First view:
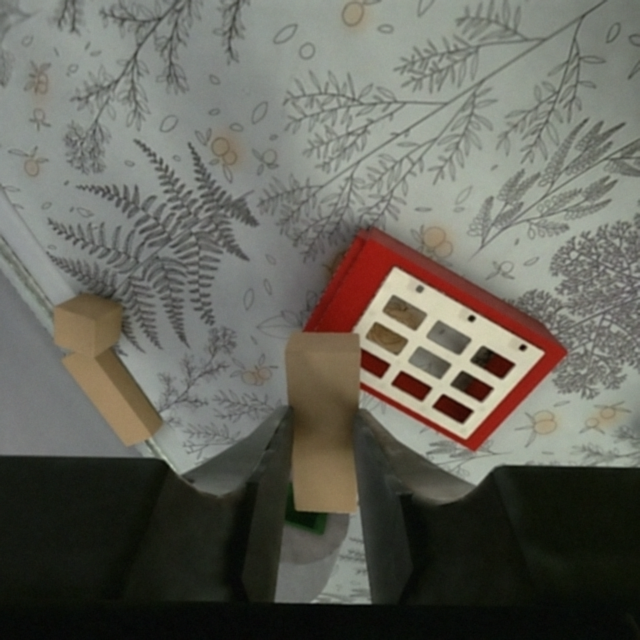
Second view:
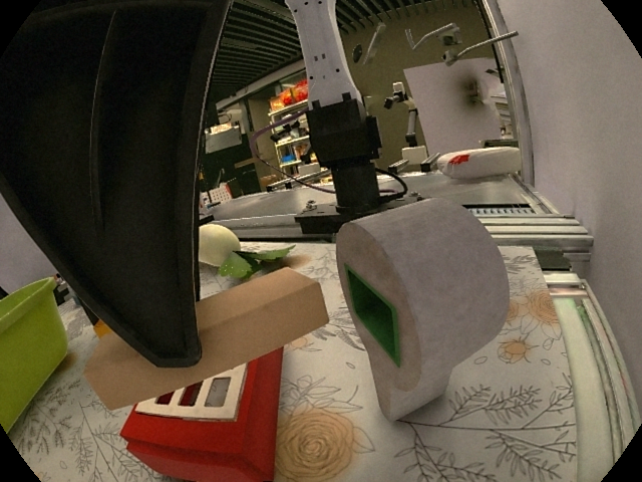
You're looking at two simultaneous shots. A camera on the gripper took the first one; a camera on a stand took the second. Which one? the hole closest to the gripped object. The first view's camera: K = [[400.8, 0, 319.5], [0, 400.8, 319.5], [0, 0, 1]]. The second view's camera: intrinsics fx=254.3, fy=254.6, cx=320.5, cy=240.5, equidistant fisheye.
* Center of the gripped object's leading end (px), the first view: [326, 498]
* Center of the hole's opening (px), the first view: [289, 502]
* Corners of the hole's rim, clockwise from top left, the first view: [264, 476], [324, 495], [318, 530], [251, 509]
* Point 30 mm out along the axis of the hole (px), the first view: [304, 453]
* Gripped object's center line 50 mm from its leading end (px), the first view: [324, 400]
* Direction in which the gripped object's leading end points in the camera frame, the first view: [0.02, 0.91, 0.42]
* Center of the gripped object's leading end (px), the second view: [307, 292]
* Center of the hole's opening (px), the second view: [369, 311]
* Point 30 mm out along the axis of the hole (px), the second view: [278, 344]
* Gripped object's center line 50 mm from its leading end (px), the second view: [166, 348]
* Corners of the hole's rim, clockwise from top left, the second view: [347, 268], [391, 309], [395, 360], [355, 312]
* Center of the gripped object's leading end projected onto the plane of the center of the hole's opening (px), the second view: [349, 277]
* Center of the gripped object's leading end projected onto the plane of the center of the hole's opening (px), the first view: [317, 523]
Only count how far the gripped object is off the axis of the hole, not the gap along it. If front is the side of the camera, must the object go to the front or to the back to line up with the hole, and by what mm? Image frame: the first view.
To the back, 5.2 mm.
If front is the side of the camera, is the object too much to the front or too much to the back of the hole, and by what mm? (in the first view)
Too much to the front, 5.2 mm.
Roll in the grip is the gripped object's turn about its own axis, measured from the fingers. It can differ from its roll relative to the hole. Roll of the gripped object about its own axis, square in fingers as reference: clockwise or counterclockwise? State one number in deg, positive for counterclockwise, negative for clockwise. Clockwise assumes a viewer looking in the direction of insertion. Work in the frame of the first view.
-4
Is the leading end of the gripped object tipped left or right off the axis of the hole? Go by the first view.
Right
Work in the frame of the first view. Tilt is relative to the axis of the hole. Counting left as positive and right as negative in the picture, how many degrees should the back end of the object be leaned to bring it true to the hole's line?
-15°
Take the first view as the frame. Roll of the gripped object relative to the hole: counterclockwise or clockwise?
Counterclockwise
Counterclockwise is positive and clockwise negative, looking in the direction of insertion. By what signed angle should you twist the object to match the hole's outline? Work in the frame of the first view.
-5°
